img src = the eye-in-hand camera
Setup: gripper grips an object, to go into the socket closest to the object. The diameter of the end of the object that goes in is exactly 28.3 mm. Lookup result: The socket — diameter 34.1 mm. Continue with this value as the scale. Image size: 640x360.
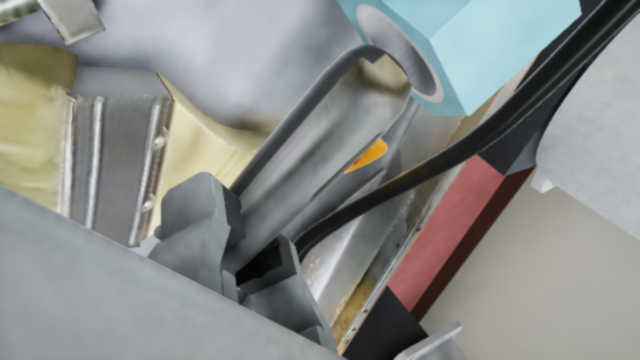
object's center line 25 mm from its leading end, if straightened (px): (337, 112)
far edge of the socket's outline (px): (388, 65)
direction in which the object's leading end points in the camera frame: [0.68, -0.73, 0.02]
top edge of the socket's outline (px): (363, 15)
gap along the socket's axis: 1 mm
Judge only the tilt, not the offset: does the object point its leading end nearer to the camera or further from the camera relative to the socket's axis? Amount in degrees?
4° further
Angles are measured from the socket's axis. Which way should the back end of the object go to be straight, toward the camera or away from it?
Away from the camera, by 4°.
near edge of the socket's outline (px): (411, 44)
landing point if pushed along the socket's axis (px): (396, 57)
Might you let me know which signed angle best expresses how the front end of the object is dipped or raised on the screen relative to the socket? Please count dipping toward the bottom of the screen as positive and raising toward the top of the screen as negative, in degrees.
-4°
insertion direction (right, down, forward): [0.74, -0.67, -0.05]
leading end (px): (393, 60)
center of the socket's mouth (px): (398, 55)
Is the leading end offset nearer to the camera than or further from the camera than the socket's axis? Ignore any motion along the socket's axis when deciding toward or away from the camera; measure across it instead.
further
